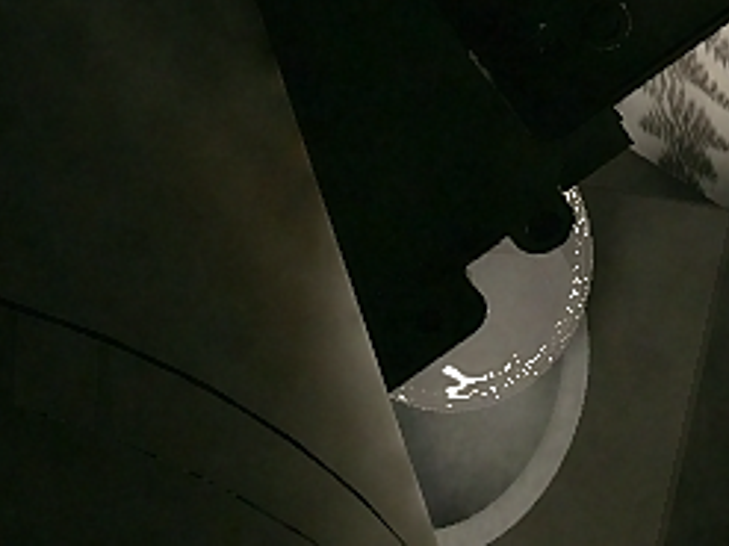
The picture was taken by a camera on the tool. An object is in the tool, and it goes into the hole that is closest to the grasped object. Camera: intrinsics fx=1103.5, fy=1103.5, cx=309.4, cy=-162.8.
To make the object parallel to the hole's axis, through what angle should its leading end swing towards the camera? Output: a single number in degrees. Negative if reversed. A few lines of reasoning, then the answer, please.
If it were straight, the object would be seen about 40° from end-on
It's seen about 23° from end-on
Its tail end leans 40 - 23 = 17° towards the camera, so its leading end points away from the camera
So: 17
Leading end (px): (449, 252)
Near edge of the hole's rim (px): (537, 449)
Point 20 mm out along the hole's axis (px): (380, 329)
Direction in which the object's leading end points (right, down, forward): [0.43, 0.53, 0.73]
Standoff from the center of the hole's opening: 10.3 mm
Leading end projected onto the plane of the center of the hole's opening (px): (472, 270)
